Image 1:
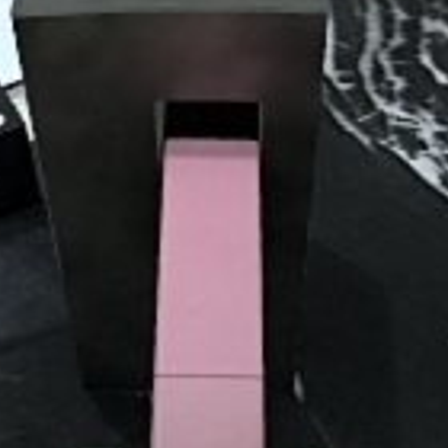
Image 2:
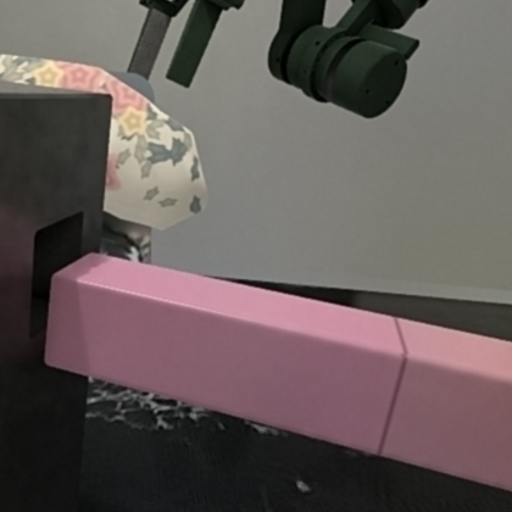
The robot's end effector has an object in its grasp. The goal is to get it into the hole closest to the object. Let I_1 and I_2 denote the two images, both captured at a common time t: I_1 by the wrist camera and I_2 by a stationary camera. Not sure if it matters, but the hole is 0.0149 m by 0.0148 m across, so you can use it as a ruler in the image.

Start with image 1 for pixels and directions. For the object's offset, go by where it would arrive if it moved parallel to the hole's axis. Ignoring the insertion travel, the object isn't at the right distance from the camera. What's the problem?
It's too far from the camera.
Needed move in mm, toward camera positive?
4.7 mm
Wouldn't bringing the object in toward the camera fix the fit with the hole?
Yes
